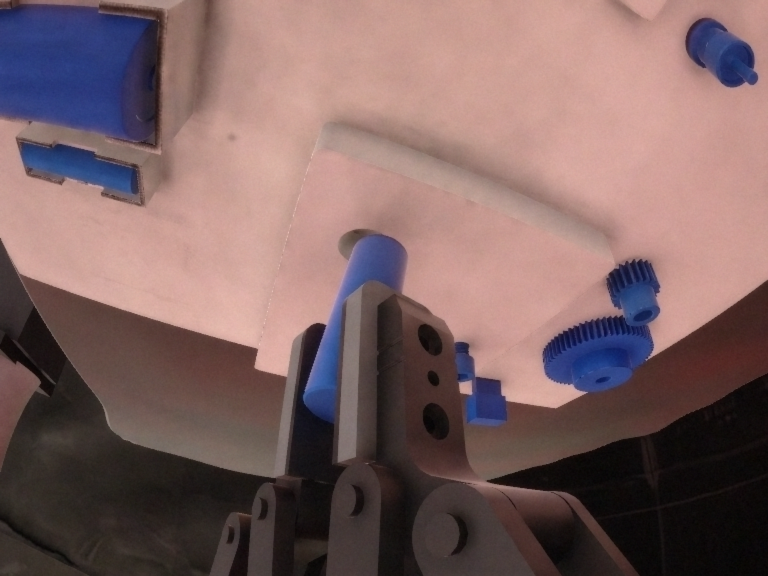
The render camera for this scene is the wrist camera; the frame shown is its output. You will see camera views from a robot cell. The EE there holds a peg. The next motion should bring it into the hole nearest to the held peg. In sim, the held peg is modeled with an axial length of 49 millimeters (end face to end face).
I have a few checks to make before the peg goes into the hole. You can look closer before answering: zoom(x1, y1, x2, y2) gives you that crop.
zoom(310, 170, 470, 330)
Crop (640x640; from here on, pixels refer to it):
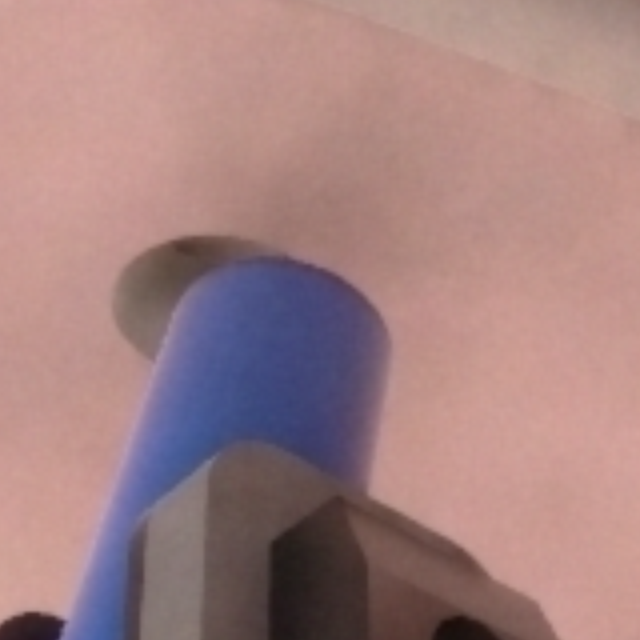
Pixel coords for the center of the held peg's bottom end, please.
[282, 345]
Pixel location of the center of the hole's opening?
[221, 313]
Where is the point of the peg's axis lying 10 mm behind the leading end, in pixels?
[257, 438]
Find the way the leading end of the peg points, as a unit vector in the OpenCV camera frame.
[0.16, -0.68, 0.72]
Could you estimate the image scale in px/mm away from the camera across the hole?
8.5
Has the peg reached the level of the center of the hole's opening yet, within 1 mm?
No
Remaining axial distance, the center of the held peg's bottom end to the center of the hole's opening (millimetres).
8.8 mm
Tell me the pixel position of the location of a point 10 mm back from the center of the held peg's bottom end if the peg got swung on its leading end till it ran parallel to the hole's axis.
[272, 457]
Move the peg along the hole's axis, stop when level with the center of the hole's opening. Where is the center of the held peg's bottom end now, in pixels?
[290, 256]
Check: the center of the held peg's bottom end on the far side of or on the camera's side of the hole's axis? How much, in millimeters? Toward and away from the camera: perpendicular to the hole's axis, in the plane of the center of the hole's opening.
7.3 mm to the camera's side
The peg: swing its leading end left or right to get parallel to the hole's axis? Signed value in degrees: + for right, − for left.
-6
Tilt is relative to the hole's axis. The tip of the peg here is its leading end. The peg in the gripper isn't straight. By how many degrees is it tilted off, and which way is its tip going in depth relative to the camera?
10°, tip away from the camera
